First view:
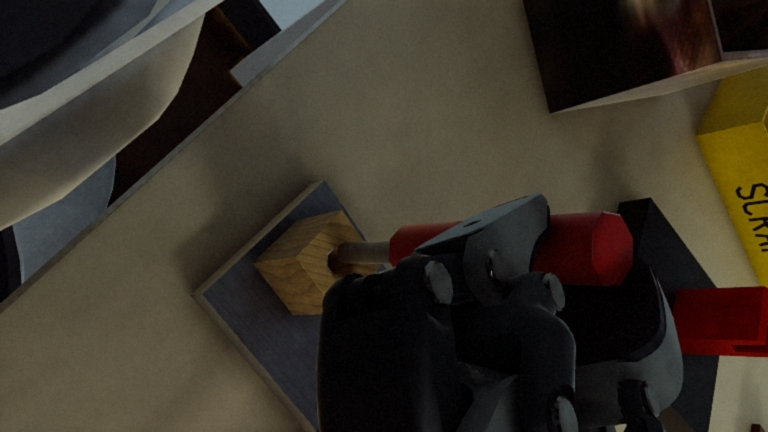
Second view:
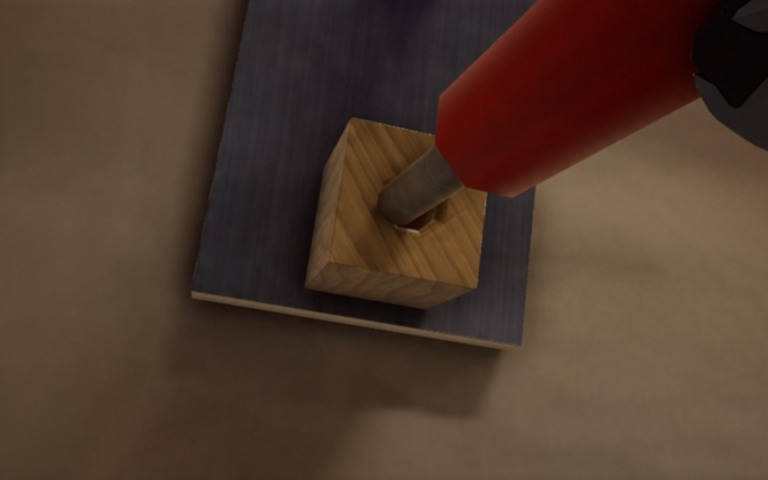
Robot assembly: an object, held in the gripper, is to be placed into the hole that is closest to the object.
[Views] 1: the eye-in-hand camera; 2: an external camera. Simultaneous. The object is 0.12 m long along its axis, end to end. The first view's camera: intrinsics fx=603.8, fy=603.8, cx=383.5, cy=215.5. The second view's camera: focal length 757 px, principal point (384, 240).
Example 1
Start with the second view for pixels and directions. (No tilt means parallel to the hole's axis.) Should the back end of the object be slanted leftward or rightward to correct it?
It should be slanted leftward.
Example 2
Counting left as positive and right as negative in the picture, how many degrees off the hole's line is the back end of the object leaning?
-6°
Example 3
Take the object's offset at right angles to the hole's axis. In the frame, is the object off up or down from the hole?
down
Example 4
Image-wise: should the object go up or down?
Up
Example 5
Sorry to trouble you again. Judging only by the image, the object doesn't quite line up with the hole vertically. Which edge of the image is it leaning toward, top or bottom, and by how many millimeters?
Bottom, 1.0 mm
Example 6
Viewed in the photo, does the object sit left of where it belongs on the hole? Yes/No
Yes
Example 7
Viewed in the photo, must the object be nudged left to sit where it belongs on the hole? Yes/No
No
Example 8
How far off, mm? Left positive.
3.7 mm
